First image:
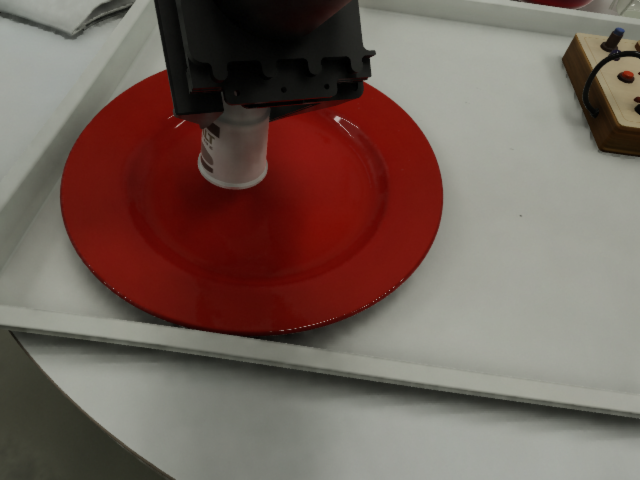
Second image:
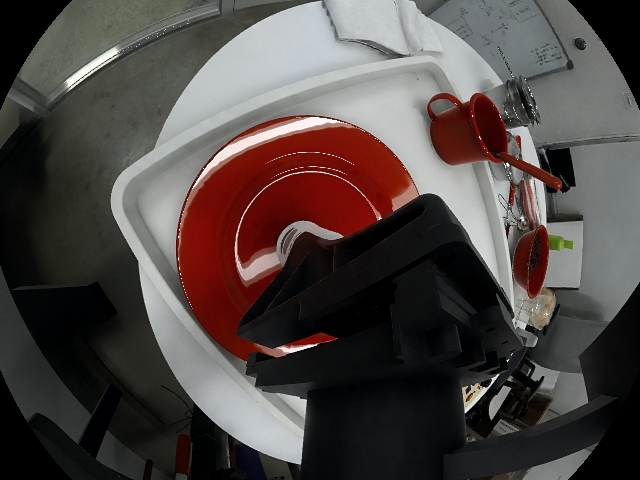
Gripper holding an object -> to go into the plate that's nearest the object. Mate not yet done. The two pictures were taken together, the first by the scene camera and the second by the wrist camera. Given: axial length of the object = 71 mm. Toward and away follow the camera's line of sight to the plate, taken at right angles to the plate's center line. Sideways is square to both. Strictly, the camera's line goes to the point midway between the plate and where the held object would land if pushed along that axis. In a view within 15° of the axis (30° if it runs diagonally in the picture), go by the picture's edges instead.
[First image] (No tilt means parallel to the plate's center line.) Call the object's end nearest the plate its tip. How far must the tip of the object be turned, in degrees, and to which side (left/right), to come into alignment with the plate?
7 degrees, right
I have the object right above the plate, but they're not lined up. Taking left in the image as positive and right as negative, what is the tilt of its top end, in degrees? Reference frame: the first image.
-7°
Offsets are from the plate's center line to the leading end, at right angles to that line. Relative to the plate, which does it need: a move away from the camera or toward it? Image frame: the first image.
away
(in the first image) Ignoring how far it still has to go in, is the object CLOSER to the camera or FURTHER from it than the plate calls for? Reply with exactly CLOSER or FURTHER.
CLOSER
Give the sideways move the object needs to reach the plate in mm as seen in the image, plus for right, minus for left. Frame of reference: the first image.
+20.8 mm
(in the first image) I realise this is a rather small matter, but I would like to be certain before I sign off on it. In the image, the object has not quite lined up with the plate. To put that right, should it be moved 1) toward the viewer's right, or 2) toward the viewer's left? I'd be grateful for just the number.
1
